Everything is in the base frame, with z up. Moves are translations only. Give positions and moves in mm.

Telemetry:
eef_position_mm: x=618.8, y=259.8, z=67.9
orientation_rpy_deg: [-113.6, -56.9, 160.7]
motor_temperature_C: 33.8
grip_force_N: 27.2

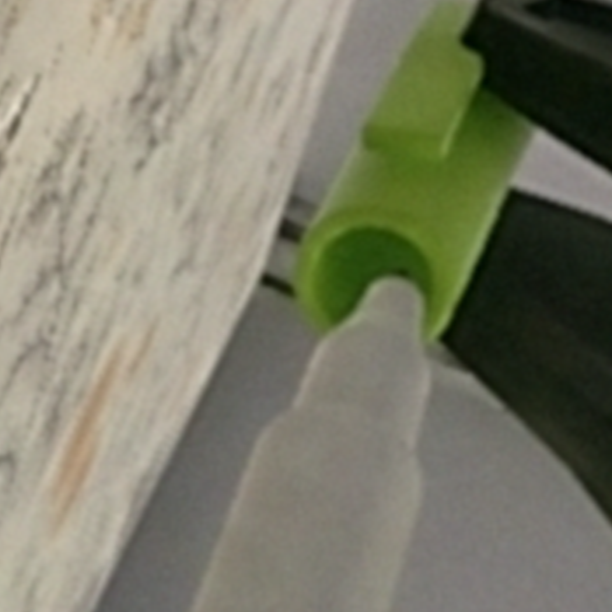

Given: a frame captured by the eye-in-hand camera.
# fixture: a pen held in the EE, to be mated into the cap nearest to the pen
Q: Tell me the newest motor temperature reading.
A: 33.8 C

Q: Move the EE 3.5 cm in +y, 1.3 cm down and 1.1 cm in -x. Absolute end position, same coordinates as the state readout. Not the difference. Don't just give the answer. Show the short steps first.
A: Now at x=618.8, y=259.8, z=67.9
Move by x=-11.0, y=35.0, z=-13.0
x: 618.8 - 11.0 = 607.8
y: 259.8 + 35.0 = 294.8
z: 67.9 - 13.0 = 54.9
=> x=607.8, y=294.8, z=54.9
